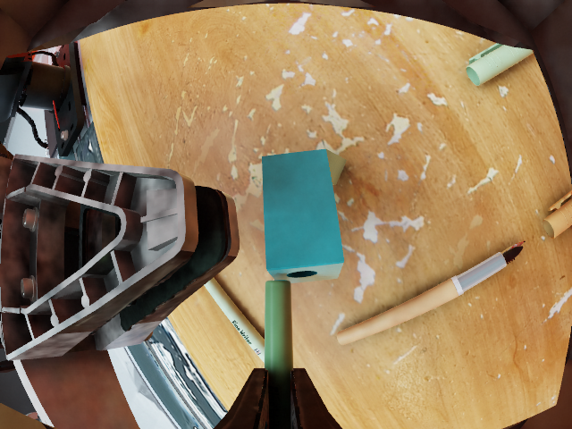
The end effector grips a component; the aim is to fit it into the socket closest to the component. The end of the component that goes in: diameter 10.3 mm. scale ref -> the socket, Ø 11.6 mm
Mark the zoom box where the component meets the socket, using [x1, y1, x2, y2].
[210, 230, 340, 360]
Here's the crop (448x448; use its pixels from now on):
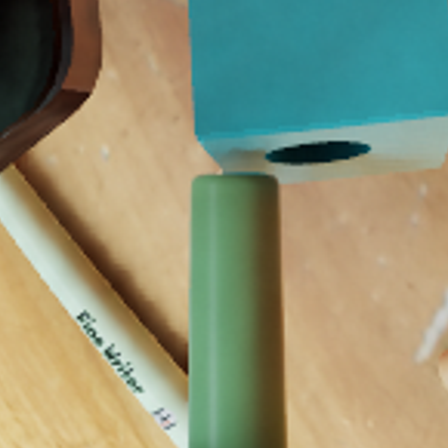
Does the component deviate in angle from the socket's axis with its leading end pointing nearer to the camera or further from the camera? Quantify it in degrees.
9 degrees nearer
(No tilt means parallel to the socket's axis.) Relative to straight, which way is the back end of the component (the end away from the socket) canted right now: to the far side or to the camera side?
Far side
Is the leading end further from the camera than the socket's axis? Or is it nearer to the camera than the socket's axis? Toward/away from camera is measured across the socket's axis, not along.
Nearer
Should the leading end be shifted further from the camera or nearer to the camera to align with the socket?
Further
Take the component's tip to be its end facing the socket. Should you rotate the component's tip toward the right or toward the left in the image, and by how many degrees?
Toward the left, 4°
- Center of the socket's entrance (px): (317, 153)
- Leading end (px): (235, 173)
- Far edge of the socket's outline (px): (316, 163)
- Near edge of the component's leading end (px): (232, 172)
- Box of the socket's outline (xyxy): [264, 141, 371, 164]
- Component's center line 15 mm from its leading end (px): (236, 314)
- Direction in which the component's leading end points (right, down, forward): [-0.01, -0.96, 0.27]
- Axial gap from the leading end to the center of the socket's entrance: 2.1 mm
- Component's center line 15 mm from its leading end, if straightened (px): (244, 315)
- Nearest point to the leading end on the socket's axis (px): (319, 172)
